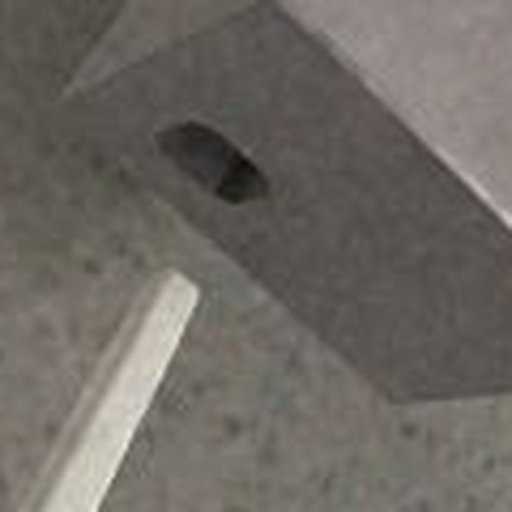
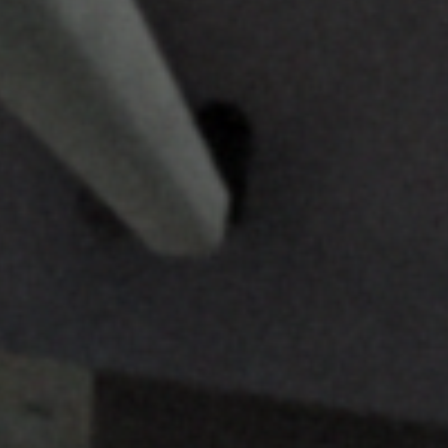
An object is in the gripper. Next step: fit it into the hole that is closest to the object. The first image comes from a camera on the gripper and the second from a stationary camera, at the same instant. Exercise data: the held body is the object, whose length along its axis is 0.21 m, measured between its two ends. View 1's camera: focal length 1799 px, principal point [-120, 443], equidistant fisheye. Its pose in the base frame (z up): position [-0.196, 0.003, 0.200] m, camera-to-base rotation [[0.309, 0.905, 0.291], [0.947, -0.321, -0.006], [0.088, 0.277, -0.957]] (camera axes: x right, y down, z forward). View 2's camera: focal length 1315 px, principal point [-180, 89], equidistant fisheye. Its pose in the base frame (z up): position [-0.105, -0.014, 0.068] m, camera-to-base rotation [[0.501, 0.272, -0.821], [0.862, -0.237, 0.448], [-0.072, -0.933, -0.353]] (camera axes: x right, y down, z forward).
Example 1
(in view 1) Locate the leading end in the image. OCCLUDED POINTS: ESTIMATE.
[176, 281]
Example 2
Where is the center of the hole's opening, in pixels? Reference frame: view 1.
[213, 163]
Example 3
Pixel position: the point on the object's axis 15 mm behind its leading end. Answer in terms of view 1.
[117, 396]
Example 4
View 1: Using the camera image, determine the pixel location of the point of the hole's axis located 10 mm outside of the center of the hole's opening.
[161, 242]
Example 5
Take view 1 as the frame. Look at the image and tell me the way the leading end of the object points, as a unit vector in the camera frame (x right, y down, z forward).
[0.45, -0.75, 0.48]
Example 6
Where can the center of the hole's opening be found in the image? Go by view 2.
[163, 168]
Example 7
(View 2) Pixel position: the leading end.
[188, 219]
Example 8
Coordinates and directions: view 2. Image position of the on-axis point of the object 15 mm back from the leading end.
[133, 142]
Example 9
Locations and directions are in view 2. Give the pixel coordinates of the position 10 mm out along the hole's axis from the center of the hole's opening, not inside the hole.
[126, 170]
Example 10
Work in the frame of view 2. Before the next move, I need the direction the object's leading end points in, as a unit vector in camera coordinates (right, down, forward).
[0.42, 0.32, 0.85]
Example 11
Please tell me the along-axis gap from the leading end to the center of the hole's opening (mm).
11.0
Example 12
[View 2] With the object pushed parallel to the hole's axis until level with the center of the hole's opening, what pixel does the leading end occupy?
[221, 210]
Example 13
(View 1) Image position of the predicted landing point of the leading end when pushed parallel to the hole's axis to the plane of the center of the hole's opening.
[232, 195]
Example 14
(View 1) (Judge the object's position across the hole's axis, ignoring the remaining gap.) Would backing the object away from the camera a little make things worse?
Yes
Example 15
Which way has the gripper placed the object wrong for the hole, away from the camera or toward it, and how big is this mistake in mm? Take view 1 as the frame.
Away from the camera, 3.5 mm.
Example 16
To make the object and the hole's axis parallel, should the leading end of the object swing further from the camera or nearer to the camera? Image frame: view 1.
nearer
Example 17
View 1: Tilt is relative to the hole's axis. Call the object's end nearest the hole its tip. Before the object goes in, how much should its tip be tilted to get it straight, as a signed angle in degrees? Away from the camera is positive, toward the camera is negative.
-15.6°
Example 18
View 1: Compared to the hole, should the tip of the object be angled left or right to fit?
Right.
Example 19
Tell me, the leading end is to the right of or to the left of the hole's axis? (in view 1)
right
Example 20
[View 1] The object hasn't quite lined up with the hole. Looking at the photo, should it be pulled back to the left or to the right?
It should be pulled back to the left.
